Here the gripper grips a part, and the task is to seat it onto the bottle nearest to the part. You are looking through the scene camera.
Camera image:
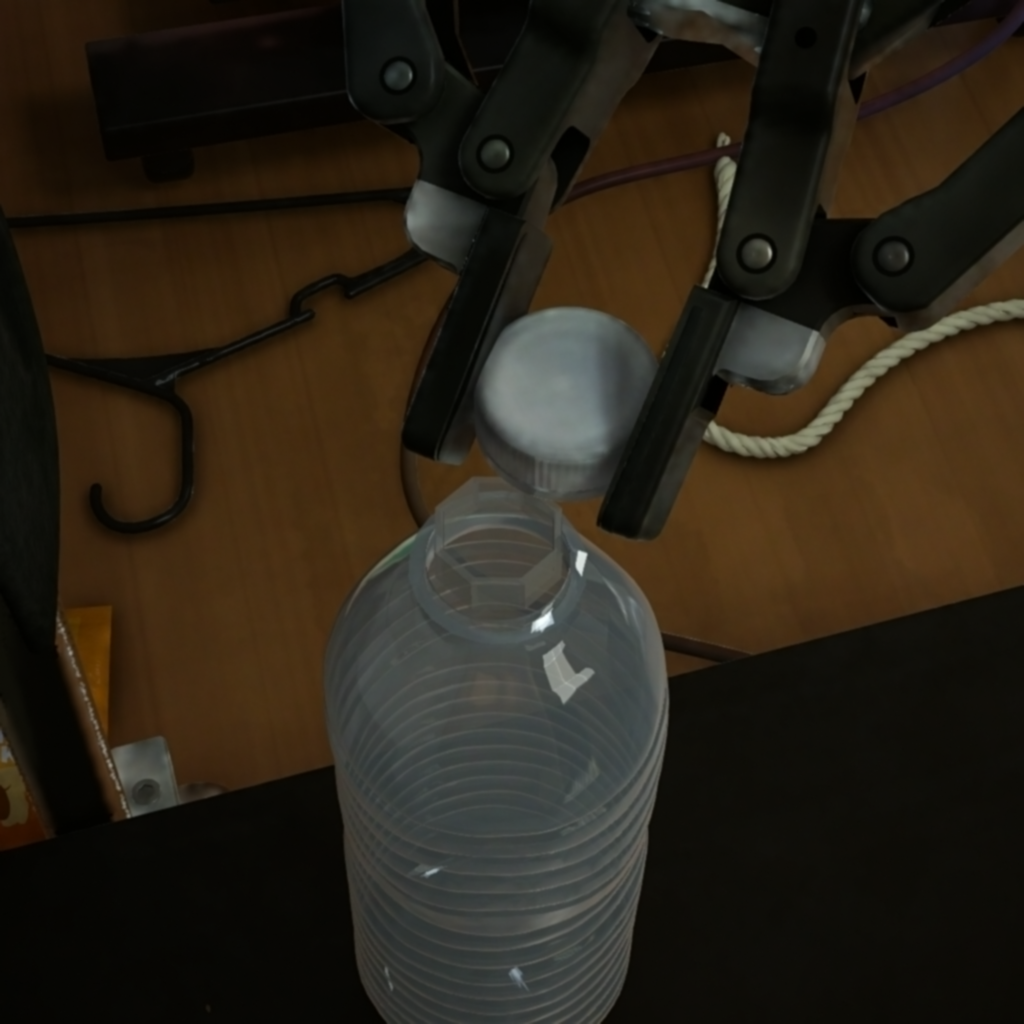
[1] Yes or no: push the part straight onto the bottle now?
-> No. Tilt the part's back end 3 degrees away from the camera, pivoting on its lower end. Move the part 10.5 mm left and 2.5 mm away from the camera. Then slide it straight on.

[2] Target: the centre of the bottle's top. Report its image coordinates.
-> (499, 529)

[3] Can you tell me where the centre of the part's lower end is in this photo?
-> (567, 422)

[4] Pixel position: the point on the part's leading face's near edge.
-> (565, 502)

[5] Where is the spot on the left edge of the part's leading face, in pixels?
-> (475, 420)

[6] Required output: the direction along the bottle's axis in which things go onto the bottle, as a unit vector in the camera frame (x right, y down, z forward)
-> [-0.01, 0.54, 0.84]

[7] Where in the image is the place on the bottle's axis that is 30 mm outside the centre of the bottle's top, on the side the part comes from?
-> (500, 427)

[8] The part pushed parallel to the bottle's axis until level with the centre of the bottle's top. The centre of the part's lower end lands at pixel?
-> (560, 544)

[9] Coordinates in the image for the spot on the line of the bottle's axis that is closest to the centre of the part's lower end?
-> (500, 407)
